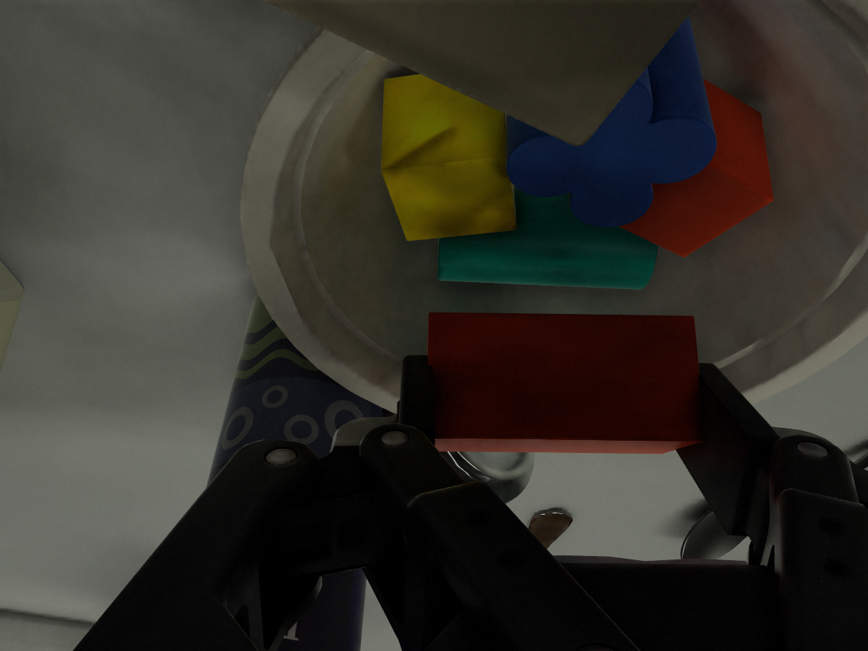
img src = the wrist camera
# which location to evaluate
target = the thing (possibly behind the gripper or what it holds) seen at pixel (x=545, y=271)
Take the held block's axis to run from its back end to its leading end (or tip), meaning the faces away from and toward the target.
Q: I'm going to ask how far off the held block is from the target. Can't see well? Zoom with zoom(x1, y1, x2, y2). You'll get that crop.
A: zoom(360, 160, 810, 610)
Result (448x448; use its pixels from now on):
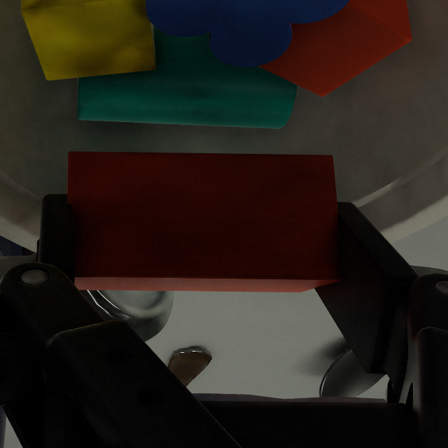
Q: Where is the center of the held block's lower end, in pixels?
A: (189,169)
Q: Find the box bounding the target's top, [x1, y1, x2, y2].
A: [77, 92, 292, 127]
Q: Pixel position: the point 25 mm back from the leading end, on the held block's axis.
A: (193,272)
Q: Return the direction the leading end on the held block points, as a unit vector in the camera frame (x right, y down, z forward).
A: [0.01, -0.96, 0.26]
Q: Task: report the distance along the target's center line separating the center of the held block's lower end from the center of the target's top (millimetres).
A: 28.4 mm
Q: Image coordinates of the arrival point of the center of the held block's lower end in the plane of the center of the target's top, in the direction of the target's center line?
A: (182,87)
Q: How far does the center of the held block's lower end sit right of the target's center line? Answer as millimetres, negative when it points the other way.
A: -0.1
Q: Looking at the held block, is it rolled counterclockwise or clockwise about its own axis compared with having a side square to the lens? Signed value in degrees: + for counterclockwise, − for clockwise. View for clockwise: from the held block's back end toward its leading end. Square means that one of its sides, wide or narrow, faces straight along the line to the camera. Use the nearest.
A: -10
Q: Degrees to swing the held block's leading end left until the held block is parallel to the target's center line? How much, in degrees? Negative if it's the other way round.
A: 3
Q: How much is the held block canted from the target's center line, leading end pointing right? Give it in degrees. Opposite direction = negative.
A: 3
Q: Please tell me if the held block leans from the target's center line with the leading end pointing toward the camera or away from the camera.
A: Toward
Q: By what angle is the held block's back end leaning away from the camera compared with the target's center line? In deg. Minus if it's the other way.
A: 24
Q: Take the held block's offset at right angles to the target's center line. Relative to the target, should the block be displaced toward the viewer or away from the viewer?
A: Away from the viewer
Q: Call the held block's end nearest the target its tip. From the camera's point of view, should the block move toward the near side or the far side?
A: Toward the far side.
